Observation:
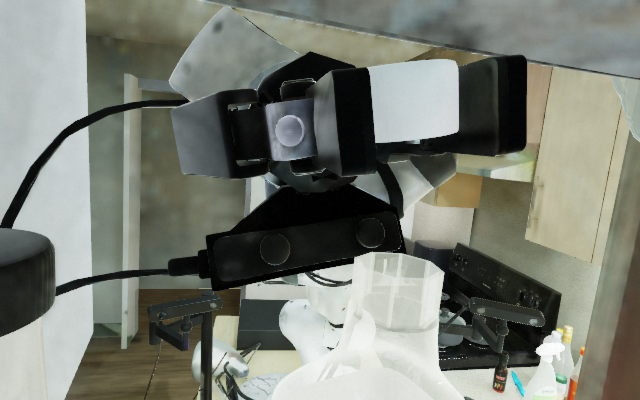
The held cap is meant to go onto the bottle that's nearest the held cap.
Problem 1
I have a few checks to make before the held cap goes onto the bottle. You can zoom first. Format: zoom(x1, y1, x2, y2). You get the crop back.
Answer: zoom(210, 0, 600, 390)
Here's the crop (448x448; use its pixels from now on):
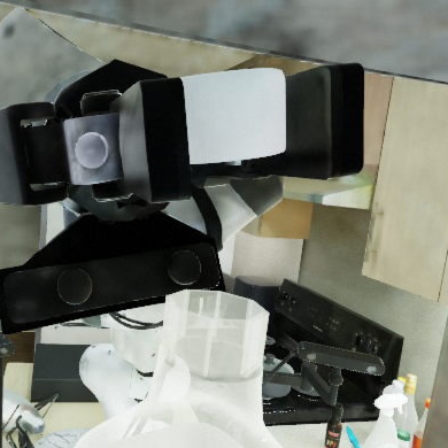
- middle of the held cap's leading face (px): [215, 155]
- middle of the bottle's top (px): [216, 304]
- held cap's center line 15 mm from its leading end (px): [212, 87]
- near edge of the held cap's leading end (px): [215, 162]
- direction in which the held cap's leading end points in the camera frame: [0.11, 0.96, 0.24]
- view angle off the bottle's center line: 73°
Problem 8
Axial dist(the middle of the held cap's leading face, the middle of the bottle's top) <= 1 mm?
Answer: no
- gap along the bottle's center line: 35.9 mm
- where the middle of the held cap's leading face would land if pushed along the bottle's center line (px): [199, 304]
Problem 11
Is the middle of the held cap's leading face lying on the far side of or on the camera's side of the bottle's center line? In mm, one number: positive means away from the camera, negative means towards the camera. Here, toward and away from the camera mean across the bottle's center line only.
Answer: -2.6
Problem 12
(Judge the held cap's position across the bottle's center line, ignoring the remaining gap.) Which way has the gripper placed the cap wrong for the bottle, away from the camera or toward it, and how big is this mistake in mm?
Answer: Toward the camera, 2.6 mm.
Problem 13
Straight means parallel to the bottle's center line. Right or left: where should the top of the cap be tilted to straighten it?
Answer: right
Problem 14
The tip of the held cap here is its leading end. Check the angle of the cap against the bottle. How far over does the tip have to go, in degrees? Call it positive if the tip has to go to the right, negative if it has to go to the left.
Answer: -9°
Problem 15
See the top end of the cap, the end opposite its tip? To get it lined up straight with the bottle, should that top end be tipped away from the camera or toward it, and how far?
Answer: Away from the camera, 8 degrees.
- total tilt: 12°
